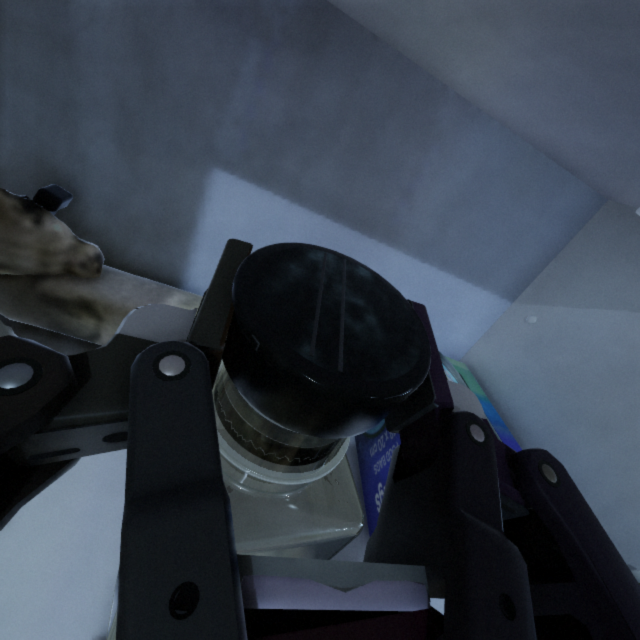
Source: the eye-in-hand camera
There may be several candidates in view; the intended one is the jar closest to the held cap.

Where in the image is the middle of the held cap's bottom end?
(313, 349)
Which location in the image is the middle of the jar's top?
(298, 373)
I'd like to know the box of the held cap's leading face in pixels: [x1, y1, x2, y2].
[219, 287, 393, 439]
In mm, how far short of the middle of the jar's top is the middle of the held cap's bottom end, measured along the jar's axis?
13.7 mm
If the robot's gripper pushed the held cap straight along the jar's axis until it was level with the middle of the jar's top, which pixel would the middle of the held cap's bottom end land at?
(296, 380)
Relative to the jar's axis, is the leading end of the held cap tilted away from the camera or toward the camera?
Away
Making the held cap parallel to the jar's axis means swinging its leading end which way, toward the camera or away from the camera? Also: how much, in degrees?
Toward, 9.9°
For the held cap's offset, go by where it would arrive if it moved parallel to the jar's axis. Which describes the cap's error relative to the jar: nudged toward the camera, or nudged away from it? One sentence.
It's nudged toward the camera.
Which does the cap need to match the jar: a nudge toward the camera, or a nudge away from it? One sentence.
It needs a nudge away from the camera.
